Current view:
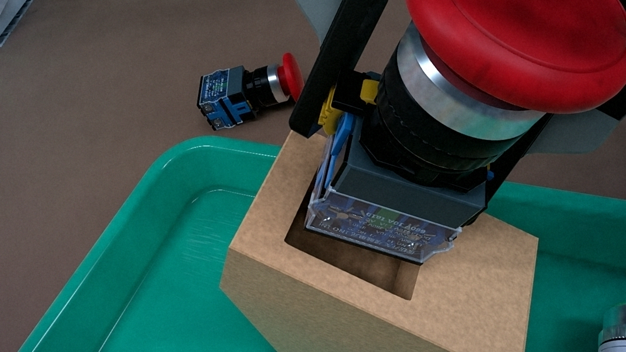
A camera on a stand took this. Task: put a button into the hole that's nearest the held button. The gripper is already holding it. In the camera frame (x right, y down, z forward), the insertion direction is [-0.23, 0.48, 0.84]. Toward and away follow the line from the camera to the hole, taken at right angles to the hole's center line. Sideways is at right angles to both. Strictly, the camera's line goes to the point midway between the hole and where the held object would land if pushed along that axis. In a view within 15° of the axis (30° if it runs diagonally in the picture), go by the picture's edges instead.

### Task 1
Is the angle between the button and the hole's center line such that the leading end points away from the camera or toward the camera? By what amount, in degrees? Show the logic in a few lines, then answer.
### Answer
If it were straight, the button would be seen about 33° from end-on
It's seen about 33° from end-on
Its back end leans 33 - 33 = 0°
Answer: 0°
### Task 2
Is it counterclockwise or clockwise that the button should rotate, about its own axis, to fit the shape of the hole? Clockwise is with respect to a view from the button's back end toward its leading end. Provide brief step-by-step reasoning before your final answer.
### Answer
Across its leading end, its midline runs from (313, 187) to (424, 221)
Matched to the hole, that would run from (316, 179) to (422, 229)
So it's rolled about 9° counterclockwise
Answer: clockwise
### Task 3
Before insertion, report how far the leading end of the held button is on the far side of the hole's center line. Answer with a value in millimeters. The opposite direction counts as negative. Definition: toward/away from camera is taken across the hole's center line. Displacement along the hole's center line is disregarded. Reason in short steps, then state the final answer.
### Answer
Leading end at (369, 204), hole at (363, 227)
Gap along the axis ≈ 4.2 mm
Pushed straight in, it lands at (364, 210)
Its miss has a component of 13.8 px away from the camera
Scale that way ≈ 2.88 px/mm
Offset = 13.8 / 2.88 = 4.8 mm
Answer: 4.8
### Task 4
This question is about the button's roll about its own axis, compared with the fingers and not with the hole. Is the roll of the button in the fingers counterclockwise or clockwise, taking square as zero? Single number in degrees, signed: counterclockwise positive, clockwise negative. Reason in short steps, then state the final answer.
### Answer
Across its leading end, its midline runs from (313, 187) to (424, 221)
Square in the fingers, that would run from (319, 173) to (420, 235)
So it's rolled about 16° counterclockwise
Answer: 16
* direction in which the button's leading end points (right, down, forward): [-0.23, 0.48, 0.84]
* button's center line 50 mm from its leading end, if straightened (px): (452, 98)
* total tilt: 0°
